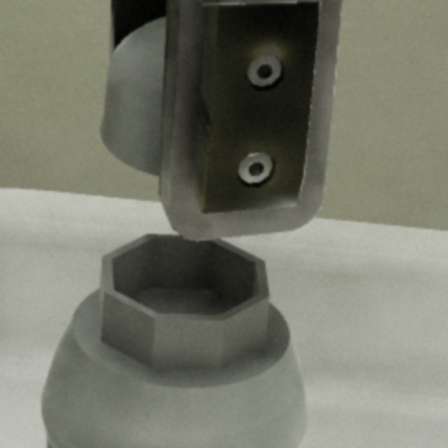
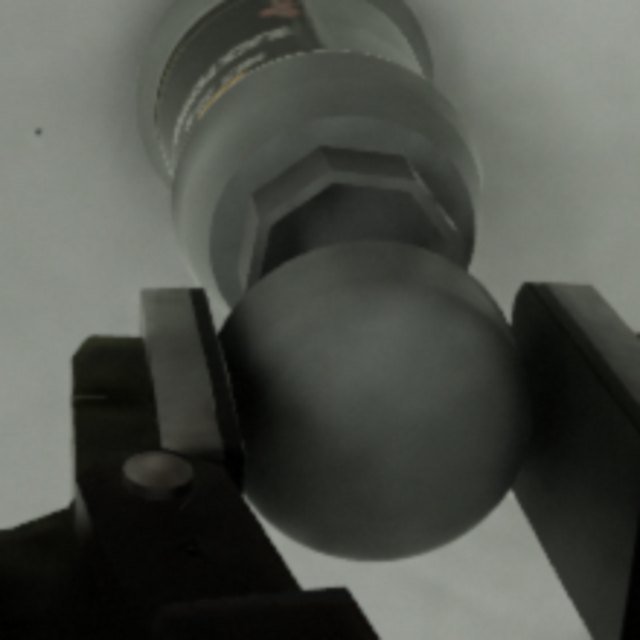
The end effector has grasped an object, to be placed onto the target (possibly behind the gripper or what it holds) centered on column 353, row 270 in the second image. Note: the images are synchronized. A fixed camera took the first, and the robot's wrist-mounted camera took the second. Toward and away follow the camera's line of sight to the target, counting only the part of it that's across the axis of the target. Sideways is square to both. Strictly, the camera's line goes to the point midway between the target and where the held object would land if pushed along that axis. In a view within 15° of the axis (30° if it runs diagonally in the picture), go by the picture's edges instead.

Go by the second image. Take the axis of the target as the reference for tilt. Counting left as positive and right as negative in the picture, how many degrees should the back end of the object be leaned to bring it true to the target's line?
3°

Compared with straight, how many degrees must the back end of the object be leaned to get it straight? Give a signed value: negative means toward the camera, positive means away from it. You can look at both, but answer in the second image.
+4°

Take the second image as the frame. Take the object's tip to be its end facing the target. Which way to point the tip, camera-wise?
Toward the camera.

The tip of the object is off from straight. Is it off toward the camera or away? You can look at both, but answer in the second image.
away

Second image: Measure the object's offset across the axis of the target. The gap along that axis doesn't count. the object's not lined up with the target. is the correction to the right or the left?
to the right

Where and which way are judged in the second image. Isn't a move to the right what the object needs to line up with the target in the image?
Yes
